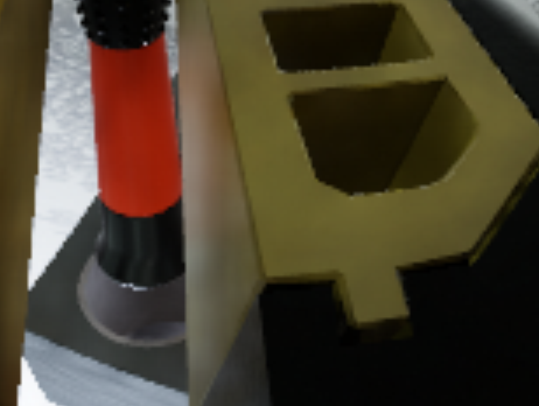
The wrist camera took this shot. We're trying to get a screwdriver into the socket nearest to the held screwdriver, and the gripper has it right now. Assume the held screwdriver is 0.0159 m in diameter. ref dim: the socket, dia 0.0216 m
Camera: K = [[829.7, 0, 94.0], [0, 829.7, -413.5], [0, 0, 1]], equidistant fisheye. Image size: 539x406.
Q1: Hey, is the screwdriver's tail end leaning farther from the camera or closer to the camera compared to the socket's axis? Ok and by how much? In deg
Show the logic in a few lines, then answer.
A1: If it were straight, the screwdriver would be seen about 29° from end-on
It's seen about 38° from end-on
Its tail end leans 38 - 29 = 9° farther from the camera, so its leading end points closer to the camera
=> Farther, 9°
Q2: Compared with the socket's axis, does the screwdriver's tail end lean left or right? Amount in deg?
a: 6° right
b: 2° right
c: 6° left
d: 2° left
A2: b
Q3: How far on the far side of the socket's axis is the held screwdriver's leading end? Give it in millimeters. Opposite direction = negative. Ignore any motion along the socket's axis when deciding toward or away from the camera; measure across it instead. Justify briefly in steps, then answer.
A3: Leading end at [147, 255], socket at [152, 285]
Gap along the axis ≈ 8.0 mm
Pushed straight in, it lands at [150, 276]
Its miss has a component of 9.4 px farther from the camera
Scale that way ≈ 4.9 px/mm
Offset = 9.4 / 4.9 = 1.9 mm
=> 1.9
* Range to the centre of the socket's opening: 15.0 cm
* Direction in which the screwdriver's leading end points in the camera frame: [0.09, 0.99, 0.09]
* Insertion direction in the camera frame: [0.11, 0.96, 0.25]
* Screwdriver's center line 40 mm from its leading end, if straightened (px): [123, 109]
